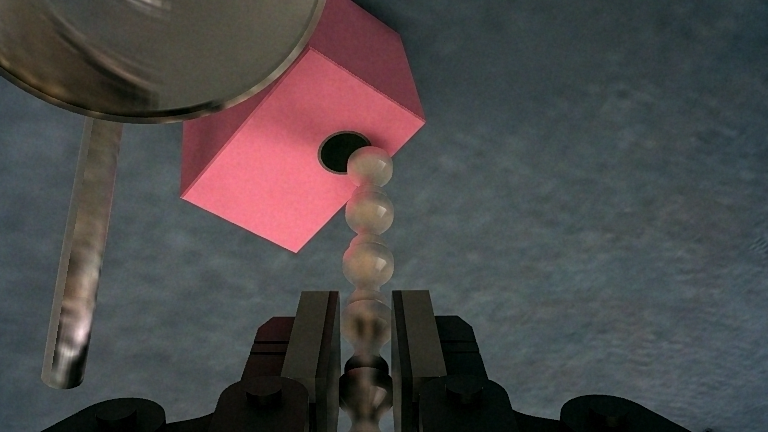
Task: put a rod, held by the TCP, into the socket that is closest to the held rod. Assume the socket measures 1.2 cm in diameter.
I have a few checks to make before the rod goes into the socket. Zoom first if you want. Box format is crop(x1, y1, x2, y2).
crop(280, 120, 460, 300)
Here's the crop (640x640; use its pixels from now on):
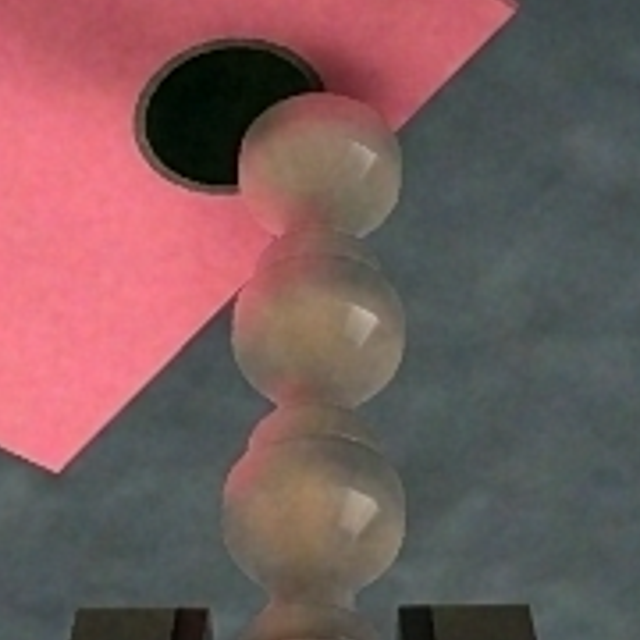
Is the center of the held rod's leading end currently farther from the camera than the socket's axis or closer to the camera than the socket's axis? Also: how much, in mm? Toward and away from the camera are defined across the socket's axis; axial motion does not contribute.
farther, 1.2 mm
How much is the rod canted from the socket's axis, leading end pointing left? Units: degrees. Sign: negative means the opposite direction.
-8.4
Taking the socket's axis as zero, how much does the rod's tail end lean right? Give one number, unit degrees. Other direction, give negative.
-8.4
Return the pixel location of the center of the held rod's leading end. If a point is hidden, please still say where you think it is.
(320,148)
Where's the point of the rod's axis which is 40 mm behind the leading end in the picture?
(311,589)
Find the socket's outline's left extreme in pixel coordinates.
(145,134)
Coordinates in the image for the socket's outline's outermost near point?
(216,48)
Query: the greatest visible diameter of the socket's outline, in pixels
174 px
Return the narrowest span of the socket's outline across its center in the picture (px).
136 px
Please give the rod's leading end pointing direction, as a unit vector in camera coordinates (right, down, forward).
[0.00, -0.69, 0.72]
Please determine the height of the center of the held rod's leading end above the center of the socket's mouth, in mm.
3.6 mm
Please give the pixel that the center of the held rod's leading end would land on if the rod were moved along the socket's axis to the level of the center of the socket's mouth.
(313,116)
